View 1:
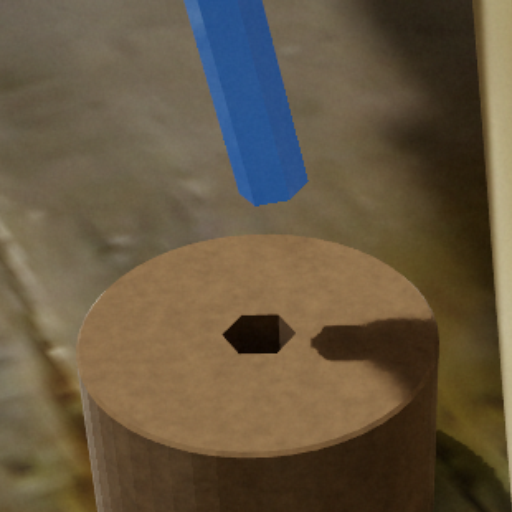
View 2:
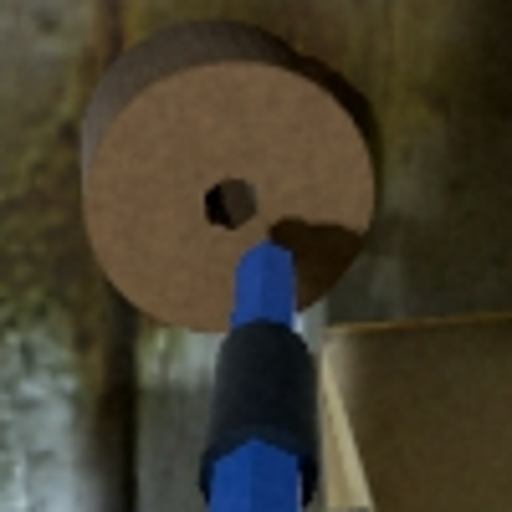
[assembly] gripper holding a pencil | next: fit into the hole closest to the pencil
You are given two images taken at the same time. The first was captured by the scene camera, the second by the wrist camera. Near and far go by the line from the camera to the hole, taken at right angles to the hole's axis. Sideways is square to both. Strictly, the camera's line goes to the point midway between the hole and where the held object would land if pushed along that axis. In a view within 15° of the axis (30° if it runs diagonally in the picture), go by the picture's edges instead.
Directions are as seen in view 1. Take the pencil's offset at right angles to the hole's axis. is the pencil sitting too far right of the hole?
yes
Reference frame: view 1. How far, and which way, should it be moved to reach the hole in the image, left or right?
2.9 mm left
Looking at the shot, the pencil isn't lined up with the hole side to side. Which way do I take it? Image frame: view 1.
Left
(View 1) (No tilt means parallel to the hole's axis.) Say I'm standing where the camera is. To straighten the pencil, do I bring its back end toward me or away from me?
Toward
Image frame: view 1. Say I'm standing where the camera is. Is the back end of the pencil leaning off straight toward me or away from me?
Away
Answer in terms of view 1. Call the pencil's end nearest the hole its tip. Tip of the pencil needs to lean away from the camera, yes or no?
Yes
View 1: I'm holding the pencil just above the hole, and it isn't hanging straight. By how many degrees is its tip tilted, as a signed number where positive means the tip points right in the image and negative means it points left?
11°
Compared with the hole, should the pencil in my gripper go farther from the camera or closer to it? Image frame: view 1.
It should go farther from the camera.
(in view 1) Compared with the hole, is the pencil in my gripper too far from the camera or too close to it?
It's too close to the camera.
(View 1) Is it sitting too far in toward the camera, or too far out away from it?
Too far in toward the camera
